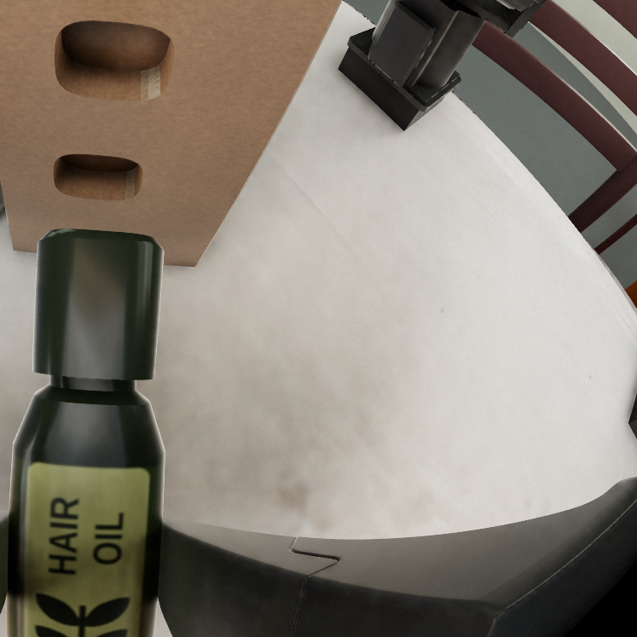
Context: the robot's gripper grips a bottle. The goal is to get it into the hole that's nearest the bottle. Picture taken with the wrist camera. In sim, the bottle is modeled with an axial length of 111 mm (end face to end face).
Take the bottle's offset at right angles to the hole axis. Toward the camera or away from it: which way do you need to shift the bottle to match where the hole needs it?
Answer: Toward

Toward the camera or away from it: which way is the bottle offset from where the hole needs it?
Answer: Away

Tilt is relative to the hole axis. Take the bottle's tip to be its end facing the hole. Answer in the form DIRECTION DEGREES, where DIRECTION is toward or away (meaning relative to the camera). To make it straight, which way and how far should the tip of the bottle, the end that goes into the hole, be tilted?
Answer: away 14

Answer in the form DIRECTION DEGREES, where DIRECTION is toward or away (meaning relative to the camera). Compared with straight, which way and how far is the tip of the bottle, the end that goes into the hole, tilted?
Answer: toward 14
